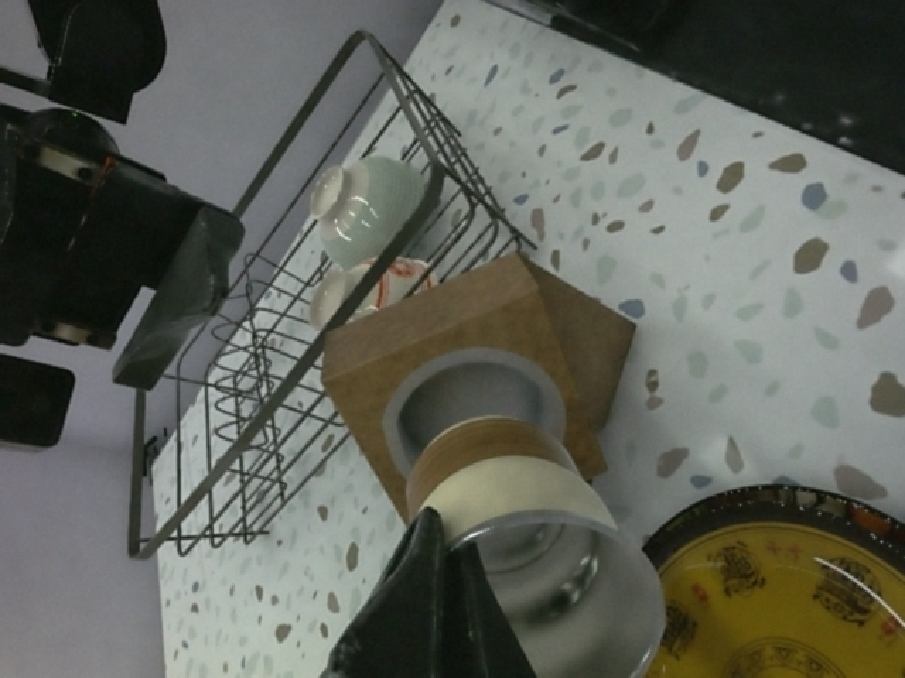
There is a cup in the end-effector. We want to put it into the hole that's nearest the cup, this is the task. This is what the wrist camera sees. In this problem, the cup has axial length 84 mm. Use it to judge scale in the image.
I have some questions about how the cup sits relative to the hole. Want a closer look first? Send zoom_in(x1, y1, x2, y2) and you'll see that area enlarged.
zoom_in(230, 118, 790, 678)
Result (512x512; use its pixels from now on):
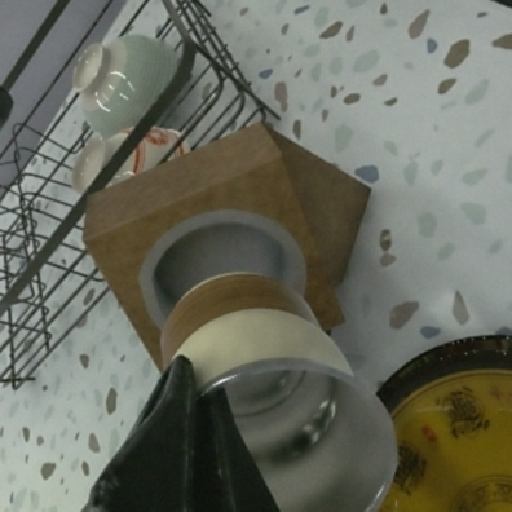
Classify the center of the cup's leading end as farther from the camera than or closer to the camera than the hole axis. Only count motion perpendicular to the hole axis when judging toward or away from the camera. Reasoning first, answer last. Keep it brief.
Leading end at (236, 336), hole at (223, 286)
Gap along the axis ≈ 30.9 mm
Pushed straight in, it lands at (226, 297)
Its miss has a component of 11.4 px farther from the camera
Scale that way ≈ 1.7 px/mm
Offset = 11.4 / 1.7 = 6.7 mm
Final answer: farther
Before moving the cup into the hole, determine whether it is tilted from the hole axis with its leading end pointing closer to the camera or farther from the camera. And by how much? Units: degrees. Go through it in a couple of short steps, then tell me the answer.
Leading end at (236, 336)
50 mm back along its center line: (257, 405)
If it were straight, that would be at (258, 419)
The difference has a component of 13.3 px closer to the camera
At about 2.02 px/mm, that's 13.3 / 2.02 = 6.6 mm
Its tail end leans asin(6.6 / 50) = 8° that way, so its leading end points farther from the camera
Final answer: farther, 8°
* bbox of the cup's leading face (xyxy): [165, 270, 306, 398]
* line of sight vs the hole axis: 34°
